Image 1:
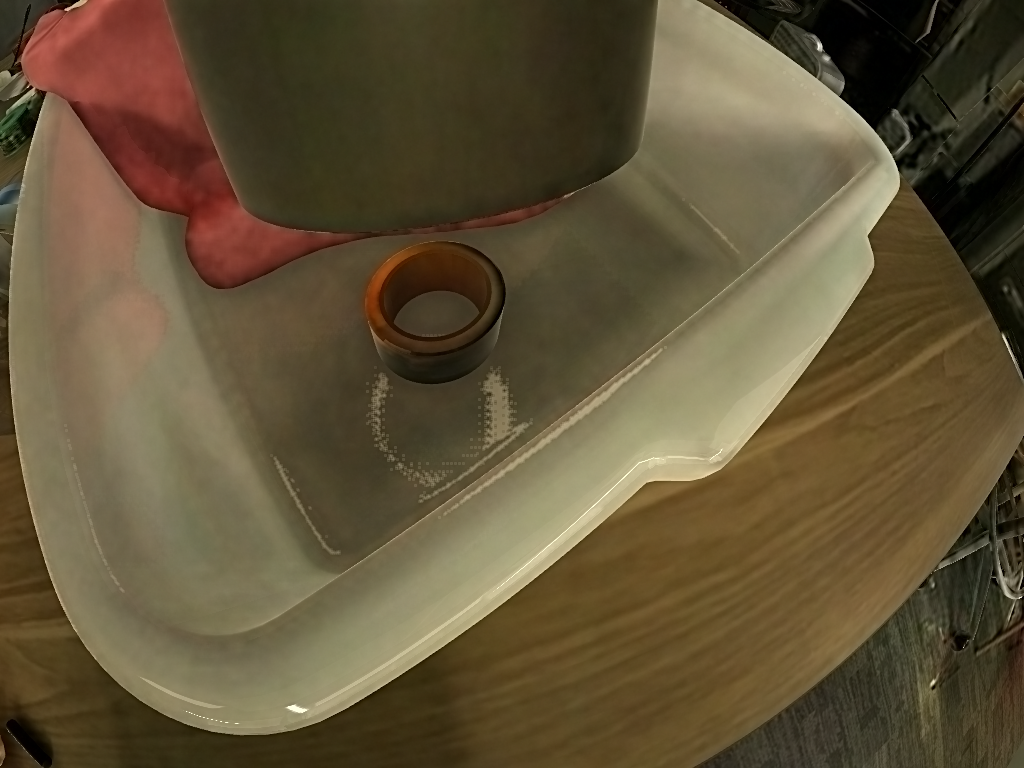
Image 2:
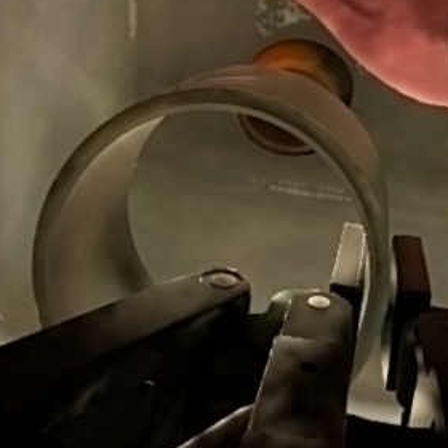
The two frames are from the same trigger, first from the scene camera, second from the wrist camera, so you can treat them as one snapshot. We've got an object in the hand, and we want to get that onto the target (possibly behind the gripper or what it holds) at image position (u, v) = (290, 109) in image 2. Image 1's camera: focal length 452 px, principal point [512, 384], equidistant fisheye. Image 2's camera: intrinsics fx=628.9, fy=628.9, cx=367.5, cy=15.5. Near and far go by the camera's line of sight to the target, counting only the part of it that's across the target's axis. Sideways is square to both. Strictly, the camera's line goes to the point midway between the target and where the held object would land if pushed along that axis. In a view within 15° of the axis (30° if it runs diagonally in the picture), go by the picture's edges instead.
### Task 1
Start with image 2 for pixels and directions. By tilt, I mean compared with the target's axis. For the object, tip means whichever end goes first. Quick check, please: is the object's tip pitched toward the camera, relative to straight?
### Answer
No
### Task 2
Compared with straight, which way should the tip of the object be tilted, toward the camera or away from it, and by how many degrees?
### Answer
Toward the camera, 14.9°
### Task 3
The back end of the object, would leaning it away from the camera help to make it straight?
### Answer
Yes
